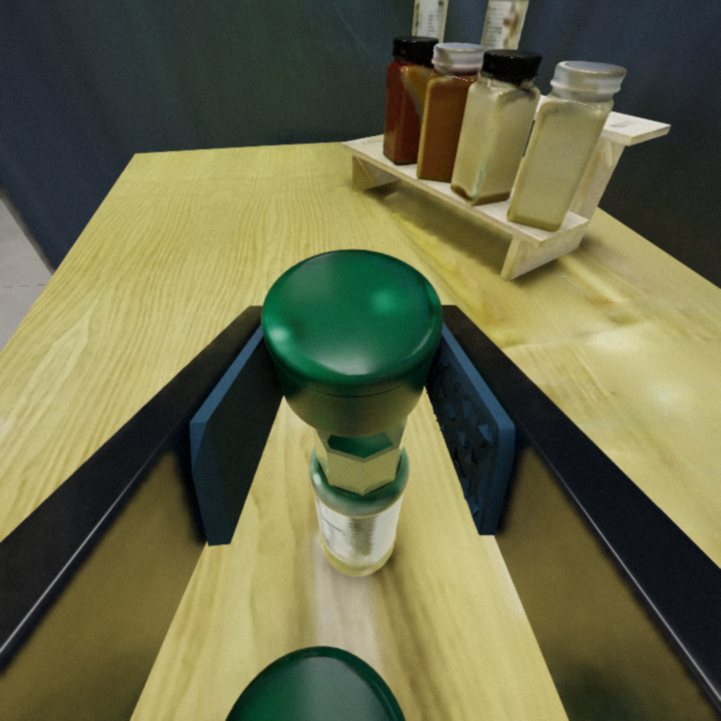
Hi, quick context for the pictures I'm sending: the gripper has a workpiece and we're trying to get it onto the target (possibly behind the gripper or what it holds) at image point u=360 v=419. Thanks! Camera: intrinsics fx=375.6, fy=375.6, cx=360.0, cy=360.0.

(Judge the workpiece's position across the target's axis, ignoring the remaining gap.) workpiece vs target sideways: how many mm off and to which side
2.2 mm, left
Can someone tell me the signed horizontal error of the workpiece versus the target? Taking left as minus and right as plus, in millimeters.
-2.2 mm
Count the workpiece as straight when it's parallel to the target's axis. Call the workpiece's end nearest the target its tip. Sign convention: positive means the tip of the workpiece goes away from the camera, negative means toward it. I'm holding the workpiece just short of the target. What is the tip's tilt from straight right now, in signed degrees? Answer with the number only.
9
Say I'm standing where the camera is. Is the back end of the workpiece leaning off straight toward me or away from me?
Toward
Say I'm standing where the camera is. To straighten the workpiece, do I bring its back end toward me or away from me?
Away
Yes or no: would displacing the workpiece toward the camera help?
No
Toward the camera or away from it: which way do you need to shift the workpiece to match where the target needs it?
Away
